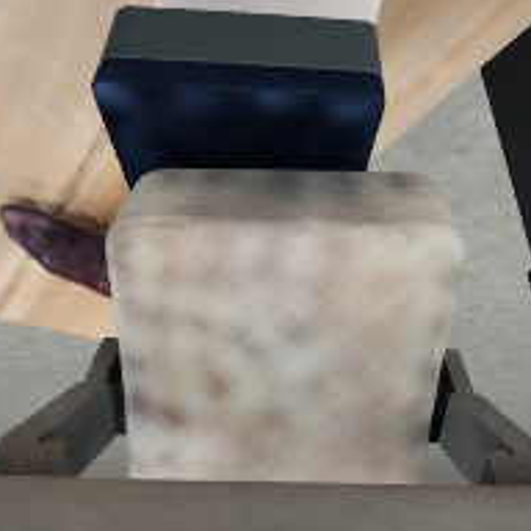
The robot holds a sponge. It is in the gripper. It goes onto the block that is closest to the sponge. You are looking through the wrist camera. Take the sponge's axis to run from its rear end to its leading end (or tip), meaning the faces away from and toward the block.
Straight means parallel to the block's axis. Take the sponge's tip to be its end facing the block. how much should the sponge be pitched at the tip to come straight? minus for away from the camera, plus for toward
+27°
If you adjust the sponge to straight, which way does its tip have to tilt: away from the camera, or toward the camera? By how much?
Toward the camera, 27 degrees
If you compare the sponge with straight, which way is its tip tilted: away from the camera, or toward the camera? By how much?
Away from the camera, 27 degrees
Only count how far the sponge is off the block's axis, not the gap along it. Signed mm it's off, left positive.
-10.3 mm
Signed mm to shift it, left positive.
10.3 mm
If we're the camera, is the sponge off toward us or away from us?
away from us
